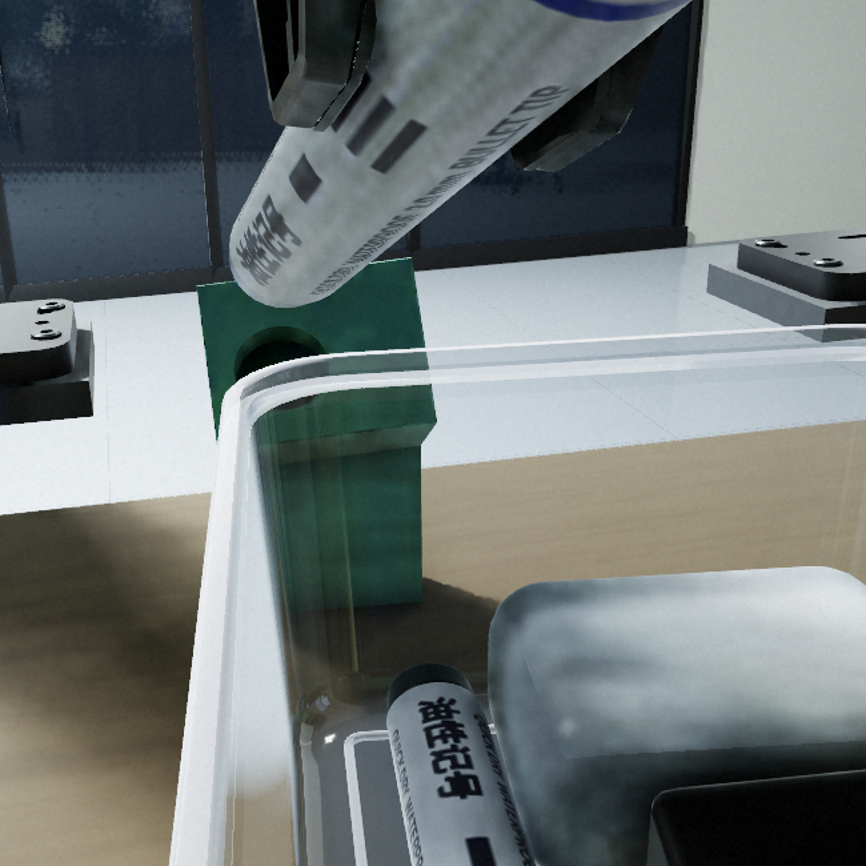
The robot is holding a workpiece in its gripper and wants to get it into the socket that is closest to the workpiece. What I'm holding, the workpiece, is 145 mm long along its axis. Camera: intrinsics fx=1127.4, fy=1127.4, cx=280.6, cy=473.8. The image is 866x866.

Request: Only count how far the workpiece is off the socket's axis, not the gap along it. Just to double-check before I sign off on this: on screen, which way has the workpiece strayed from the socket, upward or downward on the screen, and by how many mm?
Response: Upward, 3.1 mm

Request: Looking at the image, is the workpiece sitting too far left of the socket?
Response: No

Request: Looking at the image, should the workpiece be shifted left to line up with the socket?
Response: Yes

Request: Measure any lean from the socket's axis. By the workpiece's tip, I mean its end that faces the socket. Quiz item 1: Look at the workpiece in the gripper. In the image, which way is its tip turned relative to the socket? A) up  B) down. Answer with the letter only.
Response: A

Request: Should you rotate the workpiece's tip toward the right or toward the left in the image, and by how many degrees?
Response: Toward the right, 11°

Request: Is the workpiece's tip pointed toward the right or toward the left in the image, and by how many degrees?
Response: Toward the left, 11°

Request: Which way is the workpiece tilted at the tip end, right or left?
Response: Left
